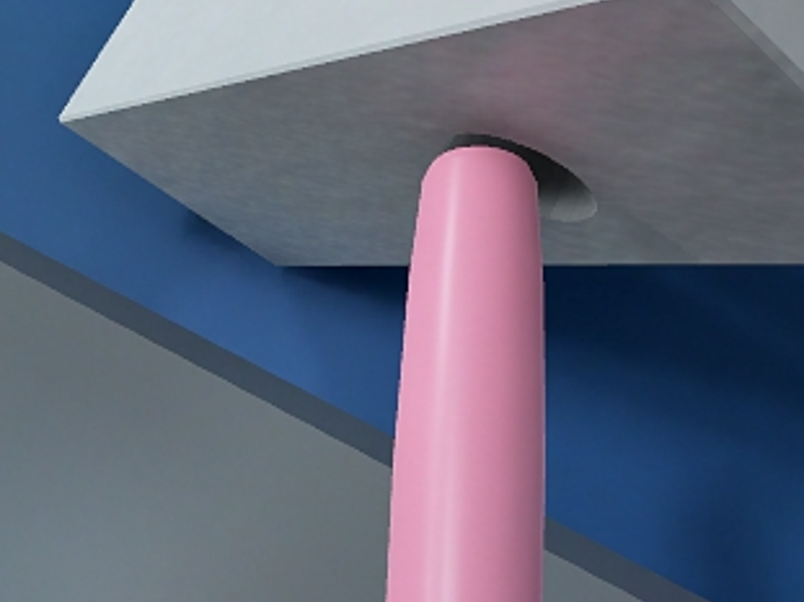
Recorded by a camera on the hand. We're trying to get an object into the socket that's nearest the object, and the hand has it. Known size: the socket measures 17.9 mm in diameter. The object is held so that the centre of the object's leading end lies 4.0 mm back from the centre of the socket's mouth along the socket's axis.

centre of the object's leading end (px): (480, 173)
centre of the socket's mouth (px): (519, 178)
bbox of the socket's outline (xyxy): [443, 133, 596, 221]
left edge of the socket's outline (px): (443, 144)
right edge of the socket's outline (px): (595, 213)
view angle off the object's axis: 59°
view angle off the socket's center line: 68°
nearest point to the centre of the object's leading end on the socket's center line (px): (505, 210)
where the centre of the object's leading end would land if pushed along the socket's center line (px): (495, 140)
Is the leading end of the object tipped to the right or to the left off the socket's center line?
left
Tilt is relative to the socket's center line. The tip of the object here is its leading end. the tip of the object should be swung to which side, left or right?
right
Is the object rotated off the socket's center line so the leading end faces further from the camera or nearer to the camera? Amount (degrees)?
further, 11°
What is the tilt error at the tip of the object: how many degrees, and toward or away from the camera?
11° away from the camera
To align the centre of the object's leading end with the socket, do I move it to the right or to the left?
right
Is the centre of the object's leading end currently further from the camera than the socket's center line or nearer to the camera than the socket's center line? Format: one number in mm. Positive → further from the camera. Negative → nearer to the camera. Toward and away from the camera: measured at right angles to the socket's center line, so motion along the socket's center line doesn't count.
-7.0
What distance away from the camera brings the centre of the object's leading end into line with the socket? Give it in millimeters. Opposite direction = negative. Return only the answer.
7.0
